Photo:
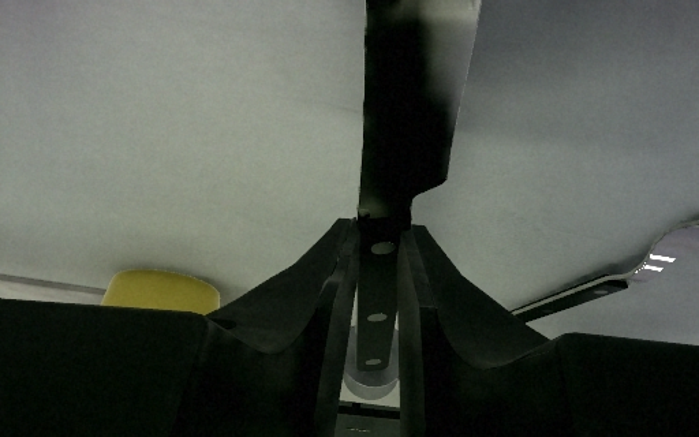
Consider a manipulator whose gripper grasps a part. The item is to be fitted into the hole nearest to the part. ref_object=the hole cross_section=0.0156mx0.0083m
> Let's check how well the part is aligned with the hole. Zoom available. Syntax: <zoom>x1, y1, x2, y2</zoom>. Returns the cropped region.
<zoom>320, 280, 460, 420</zoom>
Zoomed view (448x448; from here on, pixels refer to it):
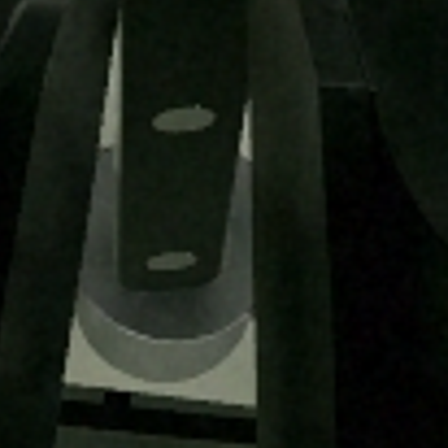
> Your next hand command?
Swing the part's back end 8 degrees down in the image, pivoting on its leading end. Twist it 11 degrees clockwise, as seen from its back end. Shift the part 0.12 cm right and 0.58 cm up in the image. Then guide it straight in.
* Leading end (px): (165, 273)
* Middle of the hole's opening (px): (173, 232)
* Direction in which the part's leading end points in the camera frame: [0.01, 0.53, 0.85]
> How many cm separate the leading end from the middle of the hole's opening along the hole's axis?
Can't tell exactly when looking along the axis: roughly 0.00 to 1.40 cm. A look from the side would settle it.
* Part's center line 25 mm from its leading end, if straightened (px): (172, 236)
